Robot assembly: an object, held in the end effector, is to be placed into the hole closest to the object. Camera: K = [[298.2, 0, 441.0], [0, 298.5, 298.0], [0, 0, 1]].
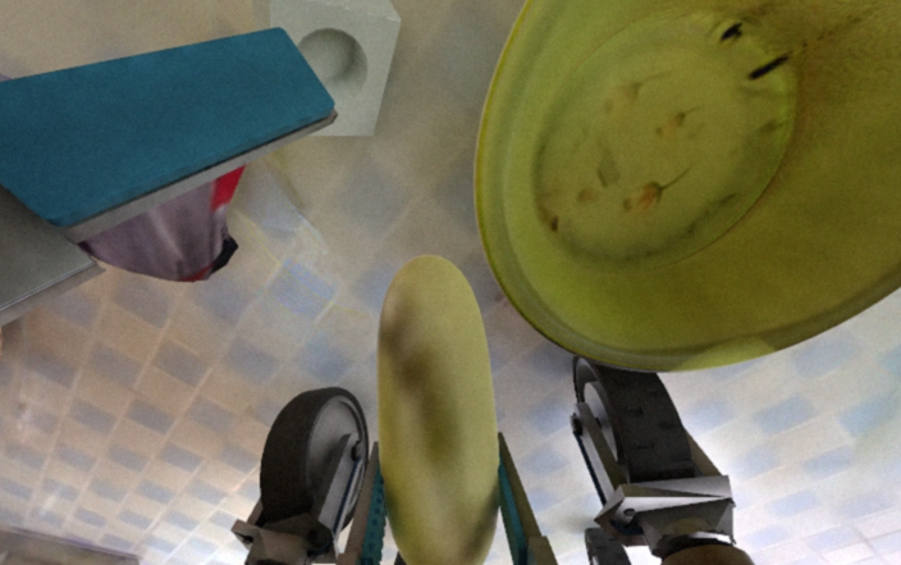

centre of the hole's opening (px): x=331, y=71
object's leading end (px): x=426, y=257
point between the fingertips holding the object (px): x=439, y=452
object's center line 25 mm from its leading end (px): x=429, y=304
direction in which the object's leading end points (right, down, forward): [-0.08, -0.98, 0.20]
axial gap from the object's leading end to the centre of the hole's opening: 133.2 mm
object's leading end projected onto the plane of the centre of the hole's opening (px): x=331, y=72

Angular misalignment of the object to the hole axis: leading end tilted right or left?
right

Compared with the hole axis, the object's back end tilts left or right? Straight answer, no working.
left
